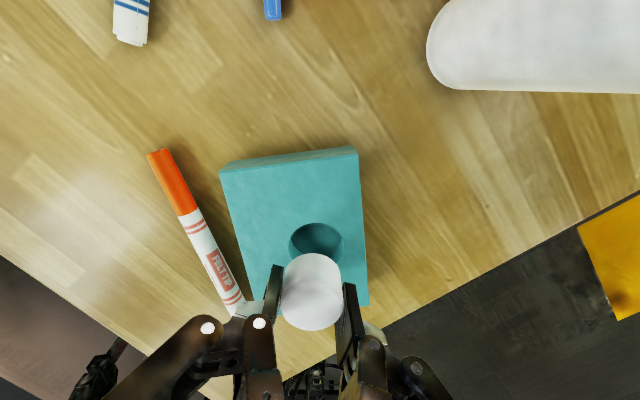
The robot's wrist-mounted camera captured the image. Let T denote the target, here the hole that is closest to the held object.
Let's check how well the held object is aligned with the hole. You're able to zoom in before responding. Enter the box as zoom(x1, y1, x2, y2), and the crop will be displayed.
zoom(250, 180, 410, 340)
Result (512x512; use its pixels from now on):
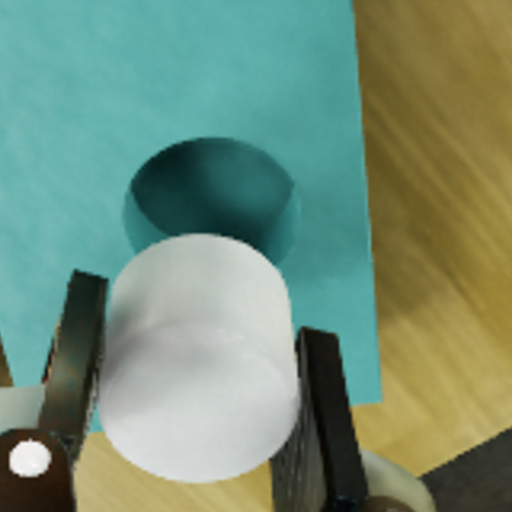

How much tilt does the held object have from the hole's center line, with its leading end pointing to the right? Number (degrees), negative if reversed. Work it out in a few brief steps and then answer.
Leading end at [199, 309]
20 mm back along its center line: [199, 385]
If it were straight, that would be at [197, 385]
The difference has a component of 1.4 px to the right
At about 5.89 px/mm, that's 1.4 / 5.89 = 0.2 mm
Its tail end leans asin(0.2 / 20) = 1° that way, so its leading end points to the left
Answer: -1

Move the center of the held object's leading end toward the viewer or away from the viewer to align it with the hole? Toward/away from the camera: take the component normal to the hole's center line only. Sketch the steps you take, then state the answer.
Leading end at [199, 309], hole at [211, 216]
Gap along the axis ≈ 17.4 mm
Pushed straight in, it lands at [200, 256]
Its miss has a component of 40.3 px away from the viewer
Scale that way ≈ 4.09 px/mm
Offset = 40.3 / 4.09 = 9.9 mm
Answer: toward

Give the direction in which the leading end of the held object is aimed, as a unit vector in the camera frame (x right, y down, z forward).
[-0.02, -0.39, 0.92]

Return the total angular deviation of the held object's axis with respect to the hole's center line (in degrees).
1°
